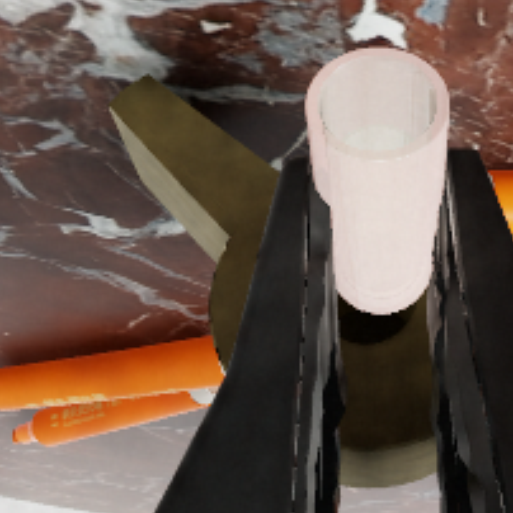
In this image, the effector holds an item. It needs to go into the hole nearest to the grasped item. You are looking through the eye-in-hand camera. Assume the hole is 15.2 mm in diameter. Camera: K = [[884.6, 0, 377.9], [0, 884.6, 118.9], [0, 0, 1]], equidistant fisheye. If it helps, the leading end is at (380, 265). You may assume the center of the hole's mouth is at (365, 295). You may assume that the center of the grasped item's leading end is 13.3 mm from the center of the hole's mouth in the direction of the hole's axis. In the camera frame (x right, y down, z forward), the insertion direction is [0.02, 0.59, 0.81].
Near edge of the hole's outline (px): (368, 344)
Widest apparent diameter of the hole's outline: 104 px
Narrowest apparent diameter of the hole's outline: 93 px
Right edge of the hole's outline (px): (418, 292)
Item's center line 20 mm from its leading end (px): (379, 185)
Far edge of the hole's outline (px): (362, 249)
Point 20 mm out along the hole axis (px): (360, 230)
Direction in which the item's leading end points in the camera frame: [0.01, 0.59, 0.81]
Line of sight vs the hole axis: 24.6°
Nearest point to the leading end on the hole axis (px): (362, 254)
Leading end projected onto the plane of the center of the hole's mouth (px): (382, 305)
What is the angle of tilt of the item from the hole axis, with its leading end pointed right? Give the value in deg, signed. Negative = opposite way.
-0.6
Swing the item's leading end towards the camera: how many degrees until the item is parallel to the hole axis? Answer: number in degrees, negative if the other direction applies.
-0.3
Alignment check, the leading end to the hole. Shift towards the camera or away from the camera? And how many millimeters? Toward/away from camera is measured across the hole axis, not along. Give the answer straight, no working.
2 mm away
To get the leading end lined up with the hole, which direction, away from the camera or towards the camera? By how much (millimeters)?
2 mm away
